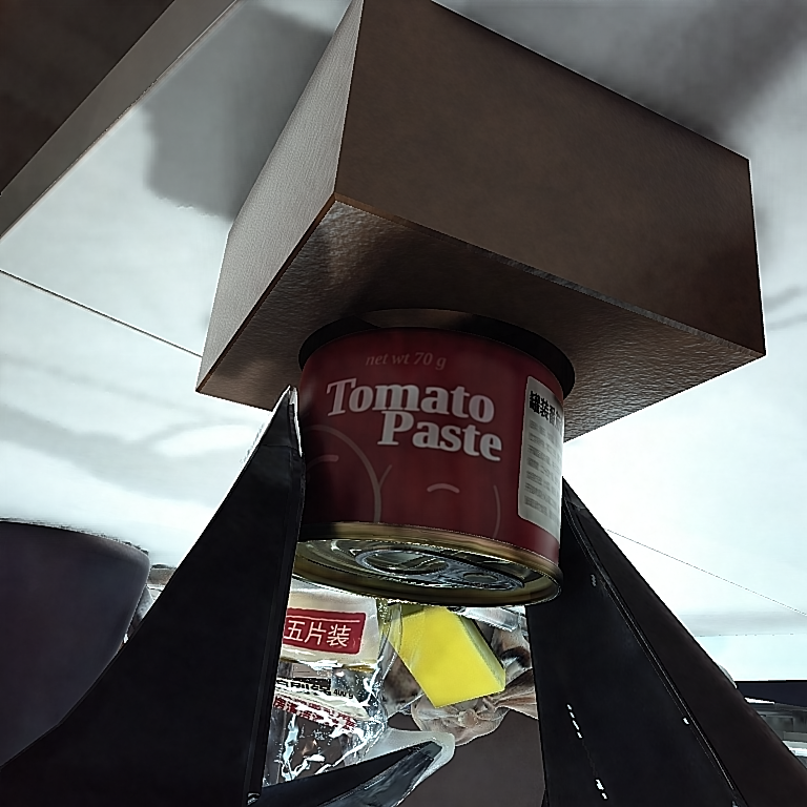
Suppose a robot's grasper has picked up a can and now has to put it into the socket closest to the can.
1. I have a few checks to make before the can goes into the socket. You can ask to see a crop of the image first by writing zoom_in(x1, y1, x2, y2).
zoom_in(170, 140, 640, 610)
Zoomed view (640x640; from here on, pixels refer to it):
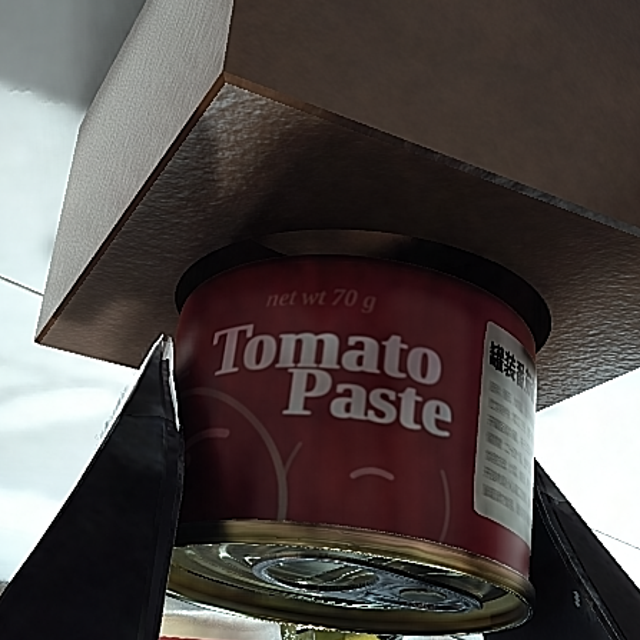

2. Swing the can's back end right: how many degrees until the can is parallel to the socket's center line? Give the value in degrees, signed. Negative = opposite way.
1.0

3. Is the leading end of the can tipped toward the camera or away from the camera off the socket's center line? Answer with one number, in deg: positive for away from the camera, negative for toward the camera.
0.8

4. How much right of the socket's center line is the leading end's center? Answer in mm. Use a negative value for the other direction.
-0.5

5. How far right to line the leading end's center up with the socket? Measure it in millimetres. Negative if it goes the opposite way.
0.5

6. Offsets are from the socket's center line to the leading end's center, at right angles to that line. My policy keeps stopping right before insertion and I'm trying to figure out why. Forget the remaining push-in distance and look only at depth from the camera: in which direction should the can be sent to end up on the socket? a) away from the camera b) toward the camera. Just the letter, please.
a

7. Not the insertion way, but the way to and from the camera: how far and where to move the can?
3.5 mm farther from the camera

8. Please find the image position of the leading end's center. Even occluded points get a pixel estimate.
(356, 337)

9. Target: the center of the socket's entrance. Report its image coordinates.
(361, 322)

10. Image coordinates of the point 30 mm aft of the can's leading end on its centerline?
(335, 534)

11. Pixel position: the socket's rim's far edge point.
(355, 389)

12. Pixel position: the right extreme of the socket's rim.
(548, 338)

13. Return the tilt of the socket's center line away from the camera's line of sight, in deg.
65.3 deg

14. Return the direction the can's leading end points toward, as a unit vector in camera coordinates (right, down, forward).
[0.11, -0.91, 0.40]

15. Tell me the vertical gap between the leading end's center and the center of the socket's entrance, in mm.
4.0 mm

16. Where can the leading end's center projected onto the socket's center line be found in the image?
(359, 346)

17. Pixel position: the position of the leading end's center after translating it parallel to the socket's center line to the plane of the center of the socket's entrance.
(358, 312)
